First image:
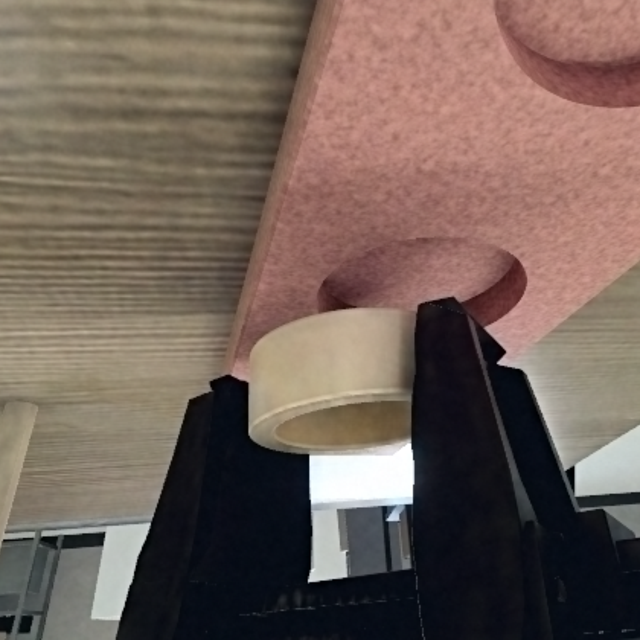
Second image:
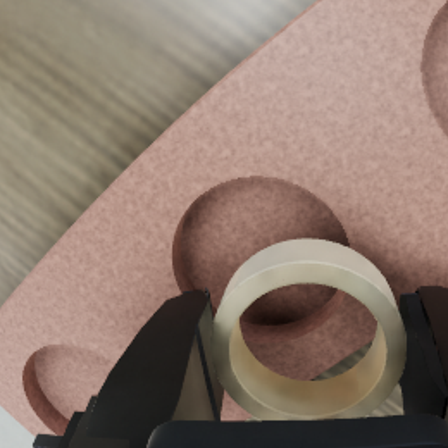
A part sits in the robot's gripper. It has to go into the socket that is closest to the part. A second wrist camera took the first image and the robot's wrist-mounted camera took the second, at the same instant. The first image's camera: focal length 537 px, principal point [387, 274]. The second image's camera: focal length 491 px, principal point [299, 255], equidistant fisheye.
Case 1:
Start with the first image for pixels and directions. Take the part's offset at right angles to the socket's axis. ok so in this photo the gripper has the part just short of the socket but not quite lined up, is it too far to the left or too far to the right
too far to the left
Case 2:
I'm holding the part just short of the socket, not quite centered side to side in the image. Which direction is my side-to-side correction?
Rightward.
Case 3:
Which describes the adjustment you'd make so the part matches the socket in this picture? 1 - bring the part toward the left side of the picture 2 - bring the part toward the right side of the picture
2
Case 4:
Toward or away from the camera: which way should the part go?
Away from the camera
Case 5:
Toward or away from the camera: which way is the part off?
Toward the camera
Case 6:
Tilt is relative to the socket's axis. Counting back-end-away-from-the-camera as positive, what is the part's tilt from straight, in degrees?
3 degrees
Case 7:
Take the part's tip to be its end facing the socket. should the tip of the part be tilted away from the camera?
yes
